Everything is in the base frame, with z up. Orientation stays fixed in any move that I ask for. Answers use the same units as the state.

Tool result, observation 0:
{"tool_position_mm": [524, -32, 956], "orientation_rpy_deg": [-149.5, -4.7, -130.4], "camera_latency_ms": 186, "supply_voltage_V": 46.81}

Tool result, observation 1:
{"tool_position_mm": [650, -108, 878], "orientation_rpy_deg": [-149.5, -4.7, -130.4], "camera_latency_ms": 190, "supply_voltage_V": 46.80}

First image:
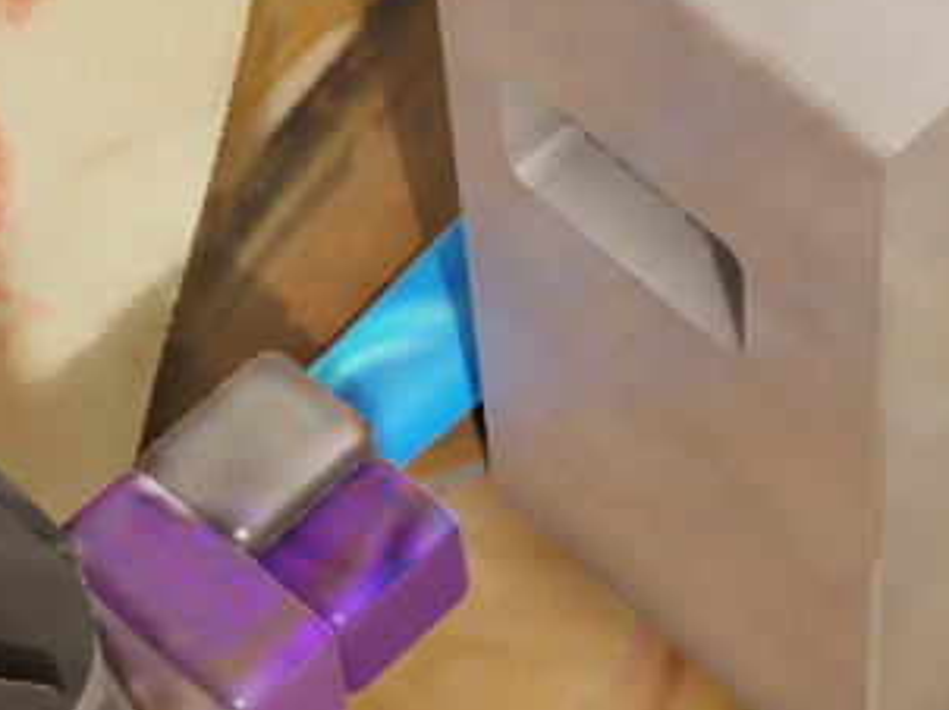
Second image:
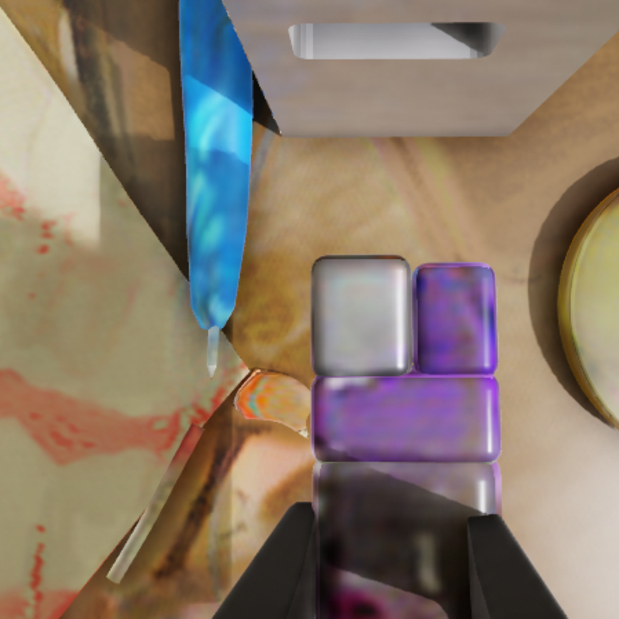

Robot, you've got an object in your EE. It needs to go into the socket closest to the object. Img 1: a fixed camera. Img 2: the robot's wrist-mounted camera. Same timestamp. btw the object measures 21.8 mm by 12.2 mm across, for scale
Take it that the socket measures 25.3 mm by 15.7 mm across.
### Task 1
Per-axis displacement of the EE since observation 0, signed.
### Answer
[126, -76, -78]
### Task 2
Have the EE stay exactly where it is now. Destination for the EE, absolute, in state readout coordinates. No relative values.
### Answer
[650, -108, 878]
